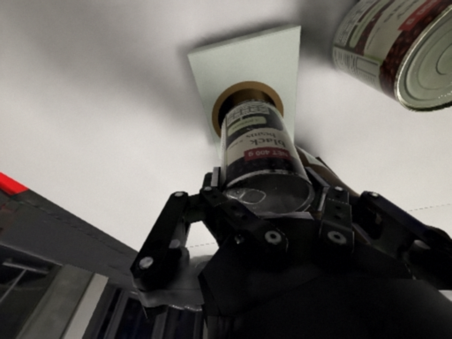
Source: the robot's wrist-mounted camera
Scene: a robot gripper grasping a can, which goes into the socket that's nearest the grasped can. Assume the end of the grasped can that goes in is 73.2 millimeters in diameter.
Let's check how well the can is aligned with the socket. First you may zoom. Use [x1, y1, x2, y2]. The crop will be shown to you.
[150, 60, 340, 250]
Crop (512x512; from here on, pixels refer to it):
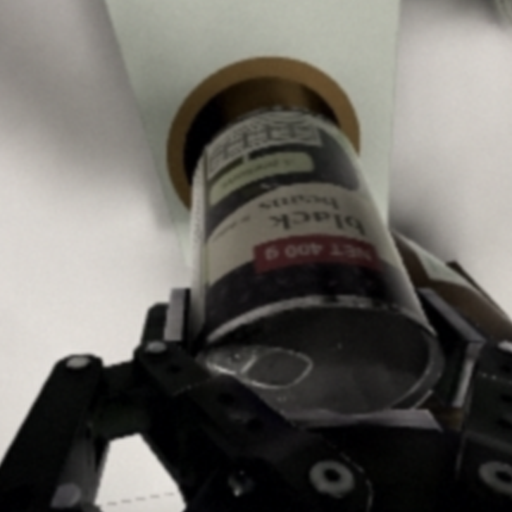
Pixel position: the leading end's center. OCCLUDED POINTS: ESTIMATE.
[273, 182]
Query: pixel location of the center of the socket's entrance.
[262, 159]
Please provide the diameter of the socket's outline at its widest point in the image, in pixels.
162 px
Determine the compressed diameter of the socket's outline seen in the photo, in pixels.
146 px
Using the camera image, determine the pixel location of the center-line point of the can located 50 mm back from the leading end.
[287, 258]
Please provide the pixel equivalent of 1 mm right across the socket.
2.1
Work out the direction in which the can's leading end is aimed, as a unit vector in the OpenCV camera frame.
[-0.01, -0.73, 0.68]
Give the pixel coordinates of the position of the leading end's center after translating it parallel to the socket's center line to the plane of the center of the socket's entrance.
[270, 165]
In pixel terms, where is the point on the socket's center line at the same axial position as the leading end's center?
[264, 176]
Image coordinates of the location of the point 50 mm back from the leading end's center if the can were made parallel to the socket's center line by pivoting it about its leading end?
[285, 249]
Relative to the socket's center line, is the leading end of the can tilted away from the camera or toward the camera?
toward
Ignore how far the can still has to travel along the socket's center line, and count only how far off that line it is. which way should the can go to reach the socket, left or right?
left
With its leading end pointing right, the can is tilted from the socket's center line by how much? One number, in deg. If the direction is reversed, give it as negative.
0
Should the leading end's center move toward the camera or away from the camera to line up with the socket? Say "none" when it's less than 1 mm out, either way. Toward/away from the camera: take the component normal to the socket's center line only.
toward
